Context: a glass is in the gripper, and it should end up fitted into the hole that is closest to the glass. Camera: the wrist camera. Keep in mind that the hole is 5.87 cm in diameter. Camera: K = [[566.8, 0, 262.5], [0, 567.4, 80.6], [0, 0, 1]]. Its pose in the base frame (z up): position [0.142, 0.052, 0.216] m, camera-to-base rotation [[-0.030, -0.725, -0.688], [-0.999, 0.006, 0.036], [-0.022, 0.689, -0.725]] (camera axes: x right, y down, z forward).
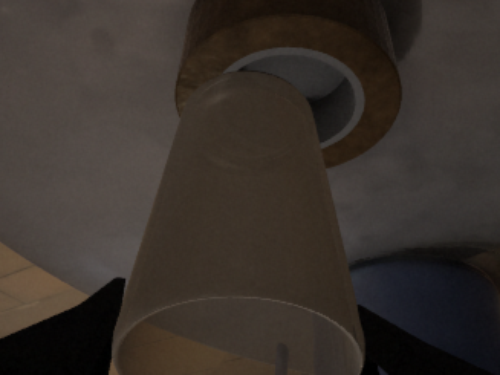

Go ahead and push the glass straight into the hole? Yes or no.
No. Tilt the glass's tail end 7° further from the camera, pivoting on its leading end. Move the glass 0.0166 m to the right and 0.0052 m further from the camera. Then push it straight in.
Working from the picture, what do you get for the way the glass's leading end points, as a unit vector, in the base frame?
[-0.12, 0.02, -0.99]
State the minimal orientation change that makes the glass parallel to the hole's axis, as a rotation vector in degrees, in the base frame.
[-1, -7, 0]
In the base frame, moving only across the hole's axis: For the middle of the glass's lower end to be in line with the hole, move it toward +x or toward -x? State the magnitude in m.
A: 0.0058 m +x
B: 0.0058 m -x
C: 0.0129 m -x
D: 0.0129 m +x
B
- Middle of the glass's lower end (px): [247, 120]
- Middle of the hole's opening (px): [287, 105]
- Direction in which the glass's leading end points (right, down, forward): [0.00, -0.60, 0.80]
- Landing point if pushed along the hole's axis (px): [249, 96]
